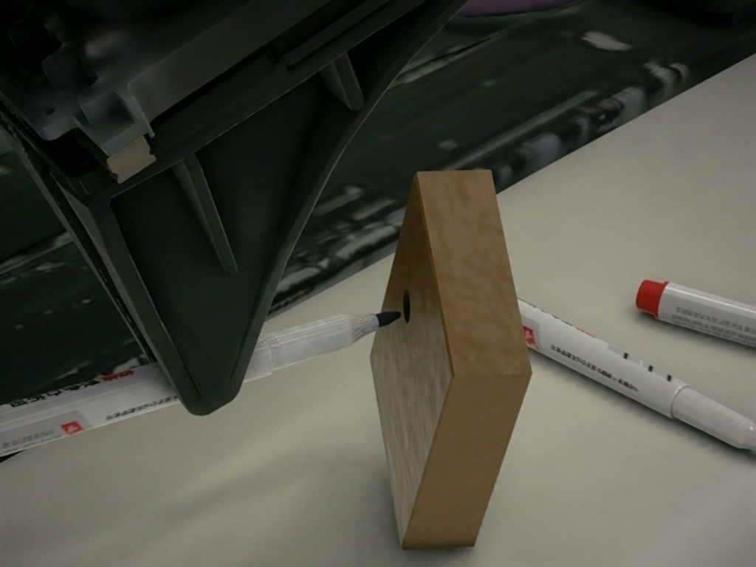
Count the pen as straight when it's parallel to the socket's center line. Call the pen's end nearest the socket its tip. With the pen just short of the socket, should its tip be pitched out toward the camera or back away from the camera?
Out toward the camera
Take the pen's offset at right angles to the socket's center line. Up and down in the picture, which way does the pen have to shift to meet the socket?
Up
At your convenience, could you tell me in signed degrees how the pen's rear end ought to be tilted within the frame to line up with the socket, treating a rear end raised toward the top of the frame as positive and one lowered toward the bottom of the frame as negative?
+13°
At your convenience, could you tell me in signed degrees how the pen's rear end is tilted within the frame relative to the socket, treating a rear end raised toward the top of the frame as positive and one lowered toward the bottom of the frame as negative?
-13°
